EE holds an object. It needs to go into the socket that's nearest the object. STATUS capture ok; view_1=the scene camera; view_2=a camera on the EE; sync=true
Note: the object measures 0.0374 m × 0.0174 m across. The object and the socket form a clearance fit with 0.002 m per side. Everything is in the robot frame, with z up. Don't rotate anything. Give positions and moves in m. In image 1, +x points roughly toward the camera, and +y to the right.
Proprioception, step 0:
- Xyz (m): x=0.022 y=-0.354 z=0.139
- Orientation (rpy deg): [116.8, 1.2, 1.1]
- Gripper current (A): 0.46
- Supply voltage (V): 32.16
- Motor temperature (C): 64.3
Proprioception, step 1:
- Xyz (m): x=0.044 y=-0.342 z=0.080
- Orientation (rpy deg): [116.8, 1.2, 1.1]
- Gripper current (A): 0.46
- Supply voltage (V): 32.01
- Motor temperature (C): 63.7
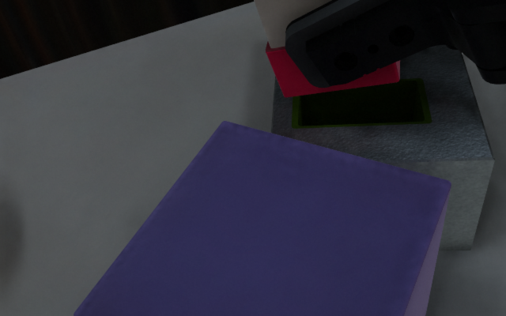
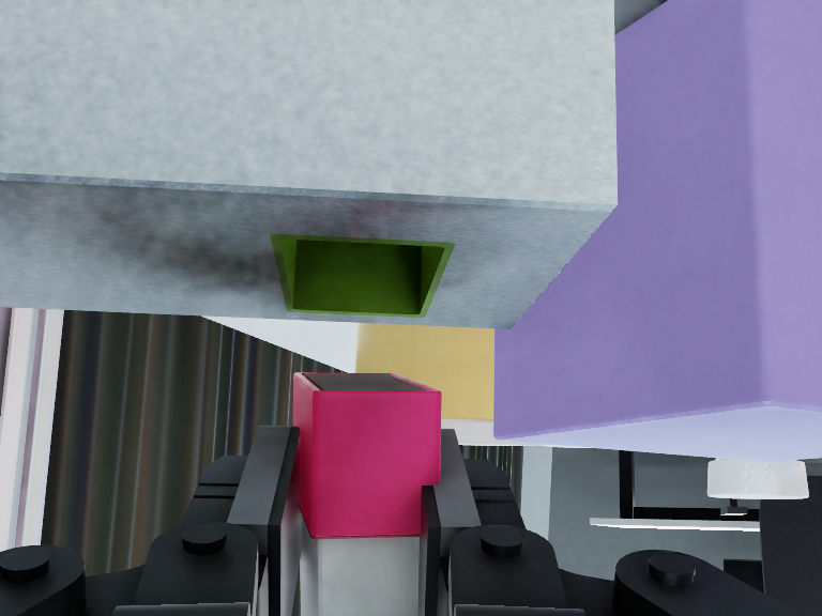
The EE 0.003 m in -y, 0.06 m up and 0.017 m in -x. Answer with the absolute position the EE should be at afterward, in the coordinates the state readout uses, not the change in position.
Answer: x=0.027 y=-0.345 z=0.140

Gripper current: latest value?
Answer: 0.46 A

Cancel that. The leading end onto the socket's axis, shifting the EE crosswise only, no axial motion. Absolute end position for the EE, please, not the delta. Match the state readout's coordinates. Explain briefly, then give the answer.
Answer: Now at x=0.044 y=-0.342 z=0.080
Move by x=-0.001 y=0.006 z=0.000
x: 0.044 - 0.001 = 0.043
y: -0.342 + 0.006 = -0.336
z: 0.080 + 0.000 = 0.080
Answer: x=0.043 y=-0.336 z=0.080
